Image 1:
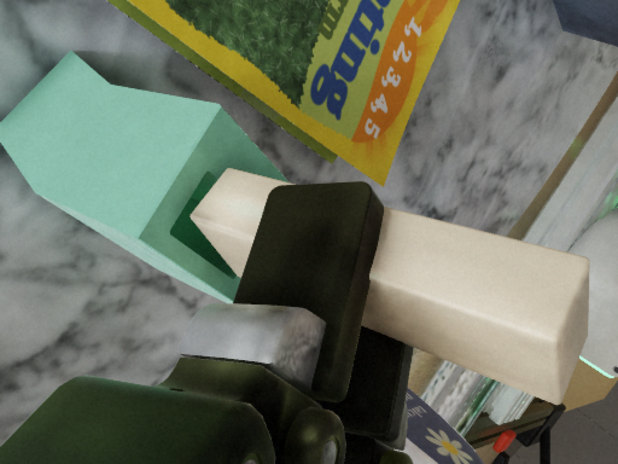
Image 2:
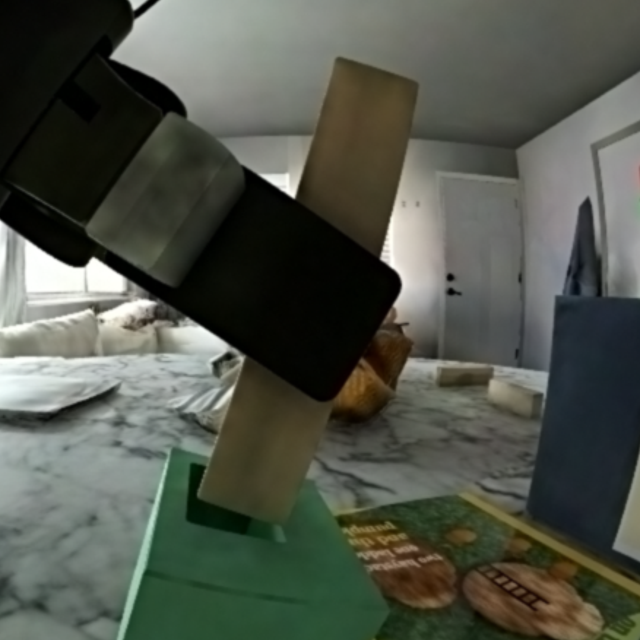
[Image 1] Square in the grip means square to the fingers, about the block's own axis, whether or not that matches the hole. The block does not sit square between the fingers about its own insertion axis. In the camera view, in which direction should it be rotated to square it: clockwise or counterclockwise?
Counterclockwise
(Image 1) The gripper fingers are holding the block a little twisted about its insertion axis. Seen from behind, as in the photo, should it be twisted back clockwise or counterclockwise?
Counterclockwise
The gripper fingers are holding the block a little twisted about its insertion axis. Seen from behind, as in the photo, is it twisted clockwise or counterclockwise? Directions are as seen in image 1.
Clockwise
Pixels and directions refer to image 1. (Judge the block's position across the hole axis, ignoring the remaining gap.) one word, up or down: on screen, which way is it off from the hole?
up
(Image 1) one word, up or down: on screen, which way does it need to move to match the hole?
down
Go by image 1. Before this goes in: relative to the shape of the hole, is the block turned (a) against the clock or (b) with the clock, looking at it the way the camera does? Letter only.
b
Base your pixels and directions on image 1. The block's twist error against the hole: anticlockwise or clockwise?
The twist error is clockwise.
